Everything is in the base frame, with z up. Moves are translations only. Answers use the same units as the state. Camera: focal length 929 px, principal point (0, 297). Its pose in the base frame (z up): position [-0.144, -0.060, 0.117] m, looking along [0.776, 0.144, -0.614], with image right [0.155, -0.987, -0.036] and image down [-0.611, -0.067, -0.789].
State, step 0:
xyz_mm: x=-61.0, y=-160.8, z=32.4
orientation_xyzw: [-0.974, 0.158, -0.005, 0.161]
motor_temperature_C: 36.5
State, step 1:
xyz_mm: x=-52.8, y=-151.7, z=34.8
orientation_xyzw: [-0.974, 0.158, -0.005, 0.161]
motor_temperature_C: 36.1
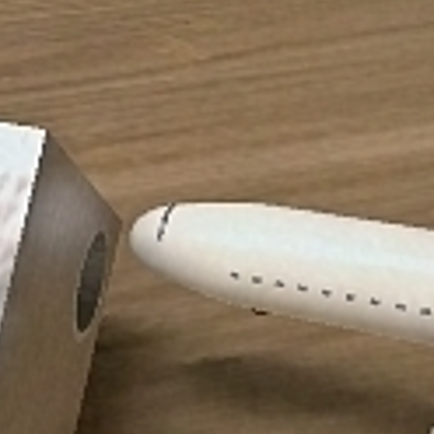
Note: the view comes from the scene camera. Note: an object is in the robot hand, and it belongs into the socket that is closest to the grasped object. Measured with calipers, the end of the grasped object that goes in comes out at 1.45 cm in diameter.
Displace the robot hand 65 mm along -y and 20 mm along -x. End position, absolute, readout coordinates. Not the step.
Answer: x=-72.8, y=-216.7, z=34.8

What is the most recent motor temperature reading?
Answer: 36.1 C
